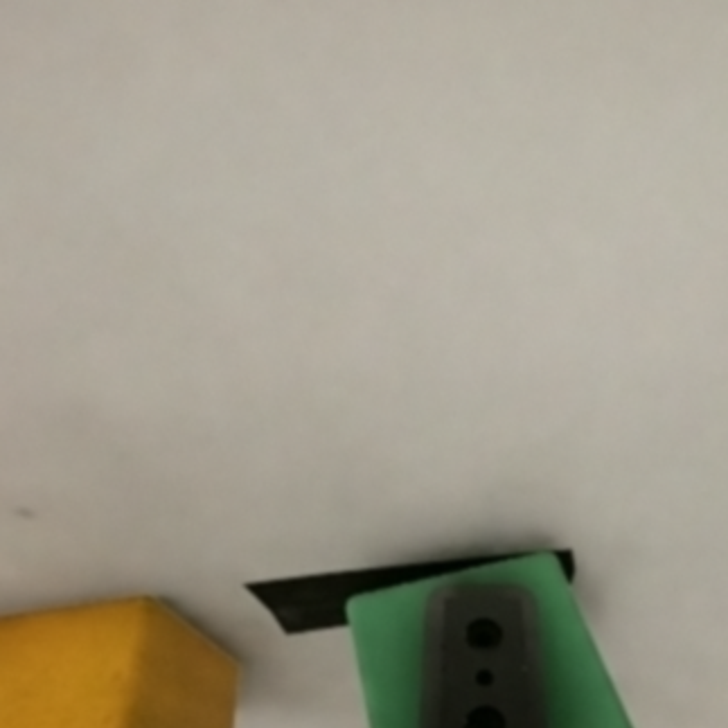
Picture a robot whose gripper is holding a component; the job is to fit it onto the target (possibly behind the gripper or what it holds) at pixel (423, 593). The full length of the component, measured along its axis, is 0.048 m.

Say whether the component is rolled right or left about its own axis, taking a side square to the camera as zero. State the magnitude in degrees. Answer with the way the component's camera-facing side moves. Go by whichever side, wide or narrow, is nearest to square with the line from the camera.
7° right

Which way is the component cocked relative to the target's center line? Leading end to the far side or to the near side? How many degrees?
1° to the far side

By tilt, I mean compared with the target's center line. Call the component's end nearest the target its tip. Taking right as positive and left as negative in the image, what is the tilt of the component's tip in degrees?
-9°

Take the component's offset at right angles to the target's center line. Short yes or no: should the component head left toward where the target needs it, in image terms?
Yes

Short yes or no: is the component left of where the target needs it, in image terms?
No

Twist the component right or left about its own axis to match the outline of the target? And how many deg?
1° left

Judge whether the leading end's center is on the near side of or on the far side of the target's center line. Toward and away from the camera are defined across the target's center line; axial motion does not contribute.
Near side

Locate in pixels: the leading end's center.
(455,620)

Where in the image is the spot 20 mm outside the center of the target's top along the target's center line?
(429,659)

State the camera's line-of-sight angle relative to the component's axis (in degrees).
62

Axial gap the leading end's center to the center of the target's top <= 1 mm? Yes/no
No

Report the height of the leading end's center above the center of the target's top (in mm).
12.6

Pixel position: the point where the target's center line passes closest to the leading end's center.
(427,633)

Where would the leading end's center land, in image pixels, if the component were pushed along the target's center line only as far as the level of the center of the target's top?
(449,579)
